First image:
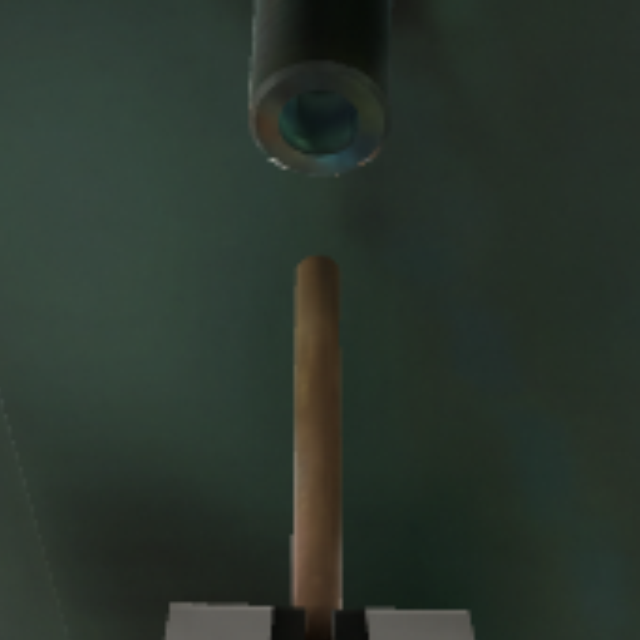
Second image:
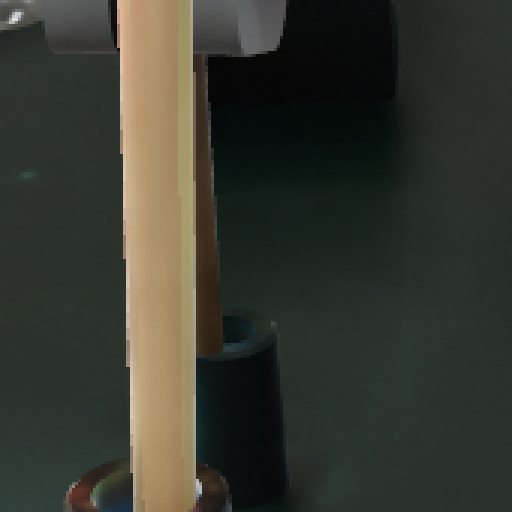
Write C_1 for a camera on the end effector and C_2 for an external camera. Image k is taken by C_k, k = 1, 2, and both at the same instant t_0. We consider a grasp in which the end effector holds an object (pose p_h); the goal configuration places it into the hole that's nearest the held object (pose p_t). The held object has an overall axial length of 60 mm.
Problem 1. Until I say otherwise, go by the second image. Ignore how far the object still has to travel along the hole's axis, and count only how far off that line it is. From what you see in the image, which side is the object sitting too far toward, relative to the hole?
The left

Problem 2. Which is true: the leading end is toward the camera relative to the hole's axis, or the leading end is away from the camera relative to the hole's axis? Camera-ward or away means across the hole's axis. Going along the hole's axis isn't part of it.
Toward

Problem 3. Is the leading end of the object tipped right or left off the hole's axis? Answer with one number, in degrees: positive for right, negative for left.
-1

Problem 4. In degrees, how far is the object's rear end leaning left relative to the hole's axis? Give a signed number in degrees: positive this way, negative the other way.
-1

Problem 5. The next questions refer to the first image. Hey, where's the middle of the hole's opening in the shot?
[319, 123]

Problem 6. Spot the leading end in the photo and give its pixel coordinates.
[318, 269]

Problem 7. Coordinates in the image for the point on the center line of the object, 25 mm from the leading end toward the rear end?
[317, 585]

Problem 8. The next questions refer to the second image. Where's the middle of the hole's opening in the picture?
[226, 330]

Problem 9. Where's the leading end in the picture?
[208, 350]

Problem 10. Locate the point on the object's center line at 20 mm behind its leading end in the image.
[192, 121]

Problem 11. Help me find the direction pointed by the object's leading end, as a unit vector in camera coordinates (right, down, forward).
[0.05, 0.86, 0.50]

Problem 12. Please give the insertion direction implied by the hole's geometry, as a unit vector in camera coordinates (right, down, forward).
[0.07, 0.86, 0.50]

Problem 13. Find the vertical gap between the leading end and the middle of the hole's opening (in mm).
2.9 mm

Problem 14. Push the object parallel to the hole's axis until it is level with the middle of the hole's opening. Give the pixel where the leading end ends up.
[210, 382]

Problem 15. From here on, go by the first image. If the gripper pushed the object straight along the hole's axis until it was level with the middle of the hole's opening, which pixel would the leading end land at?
[319, 237]
